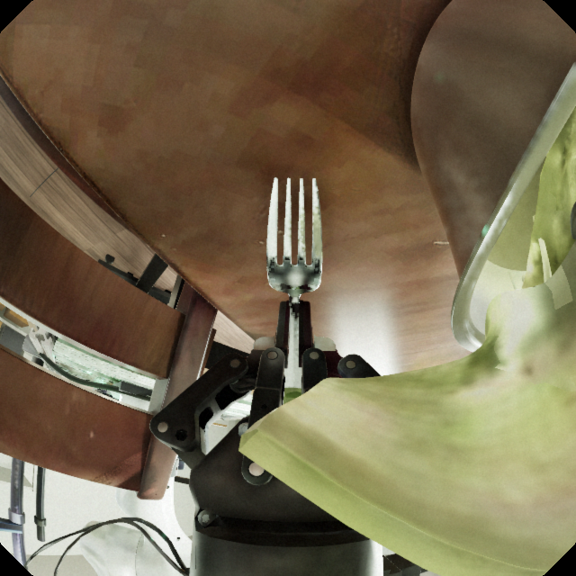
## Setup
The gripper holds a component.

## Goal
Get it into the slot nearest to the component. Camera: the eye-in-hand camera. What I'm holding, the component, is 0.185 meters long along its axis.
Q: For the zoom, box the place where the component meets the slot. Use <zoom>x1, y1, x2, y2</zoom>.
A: <zoom>230, 310, 330, 410</zoom>
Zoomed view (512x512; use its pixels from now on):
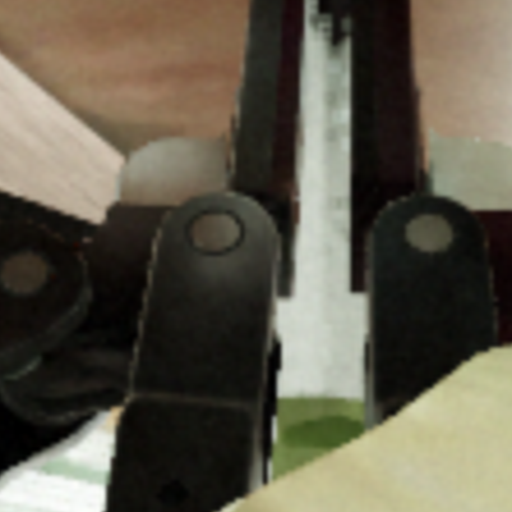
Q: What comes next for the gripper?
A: Swing the component's back end 14.3° down in the image, pivoting on its leading end. Shift the component 3.8 mm right and 2.1 mm down in the image. Then guide it straight in.
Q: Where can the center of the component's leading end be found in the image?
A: (320, 394)
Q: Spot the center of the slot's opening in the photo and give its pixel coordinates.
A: (336, 431)
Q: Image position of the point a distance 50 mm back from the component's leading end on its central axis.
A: (321, 251)
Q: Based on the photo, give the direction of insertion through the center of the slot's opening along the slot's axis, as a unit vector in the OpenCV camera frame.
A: [0.00, 0.55, 0.84]
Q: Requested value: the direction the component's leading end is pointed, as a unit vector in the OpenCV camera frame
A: [0.01, 0.74, 0.68]
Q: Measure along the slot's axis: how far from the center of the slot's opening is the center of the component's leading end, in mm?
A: Unclear from nearly end-on: about 19 to 48 mm. A look from the side would help.
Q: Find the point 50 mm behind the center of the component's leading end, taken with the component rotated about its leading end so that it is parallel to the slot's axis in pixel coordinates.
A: (327, 326)
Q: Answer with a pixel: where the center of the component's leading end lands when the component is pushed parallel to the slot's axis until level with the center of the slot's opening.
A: (317, 421)
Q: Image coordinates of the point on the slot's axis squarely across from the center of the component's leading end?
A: (341, 405)
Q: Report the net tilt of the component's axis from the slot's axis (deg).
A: 14.3°
